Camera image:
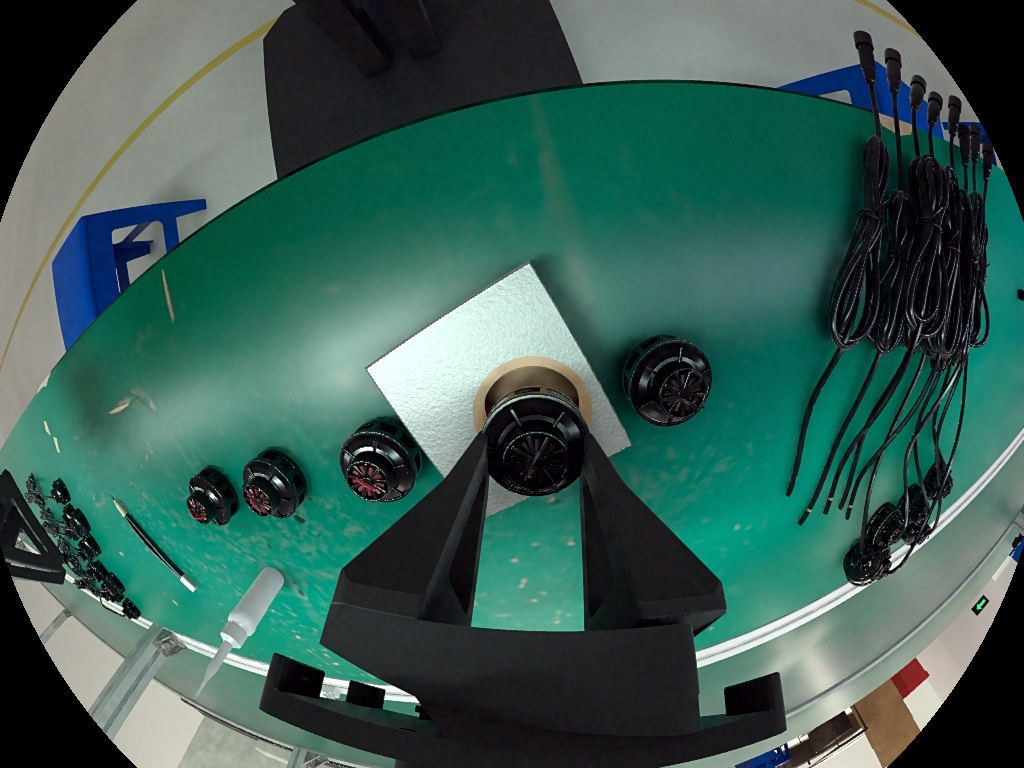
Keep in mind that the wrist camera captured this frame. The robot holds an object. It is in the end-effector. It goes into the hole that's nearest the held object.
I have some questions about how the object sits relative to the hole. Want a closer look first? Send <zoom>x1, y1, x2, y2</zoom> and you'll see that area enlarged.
<zoom>410, 310, 650, 550</zoom>
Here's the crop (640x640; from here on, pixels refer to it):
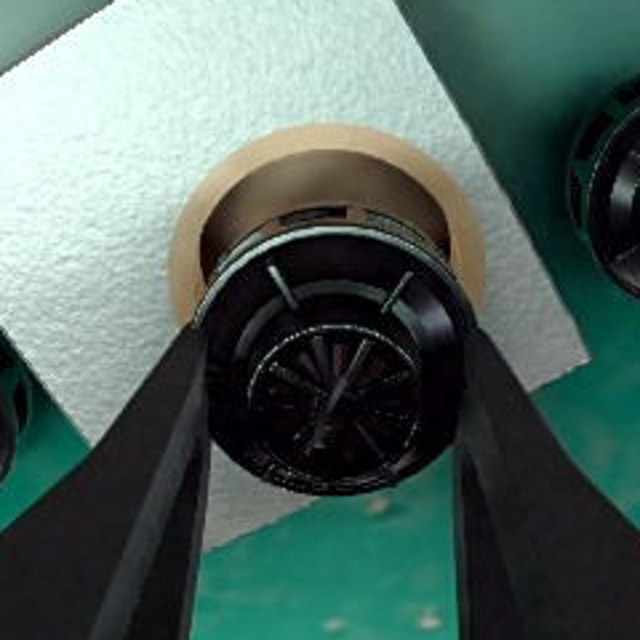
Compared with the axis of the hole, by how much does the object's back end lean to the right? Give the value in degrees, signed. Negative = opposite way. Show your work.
Leading end at [333, 331]
30 mm back along its center line: [336, 421]
If it were straight, that would be at [341, 441]
The difference has a component of 3.3 px to the left
At about 8.68 px/mm, that's 3.3 / 8.68 = 0.4 mm
Its back end leans asin(0.4 / 30) = 1° that way, so its leading end points to the right
Answer: -1
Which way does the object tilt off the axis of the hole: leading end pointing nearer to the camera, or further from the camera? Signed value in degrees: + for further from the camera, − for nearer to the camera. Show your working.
If it were straight, the object would be seen about 25° from end-on
It's seen about 20° from end-on
Its back end leans 25 - 20 = 5° nearer to the camera, so its leading end points further from the camera
Answer: 5
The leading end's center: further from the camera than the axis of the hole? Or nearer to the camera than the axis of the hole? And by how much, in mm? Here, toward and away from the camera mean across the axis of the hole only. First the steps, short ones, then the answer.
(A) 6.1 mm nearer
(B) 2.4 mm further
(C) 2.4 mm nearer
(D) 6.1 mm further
Leading end at [333, 331], hole at [327, 279]
Gap along the axis ≈ 4.6 mm
Pushed straight in, it lands at [332, 317]
Its miss has a component of 38.4 px further from the camera
Scale that way ≈ 6.25 px/mm
Offset = 38.4 / 6.25 = 6.1 mm
Answer: D
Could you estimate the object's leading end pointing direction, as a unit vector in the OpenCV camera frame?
[0.05, -0.22, 0.97]
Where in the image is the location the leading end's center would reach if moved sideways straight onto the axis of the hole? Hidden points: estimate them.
[328, 292]
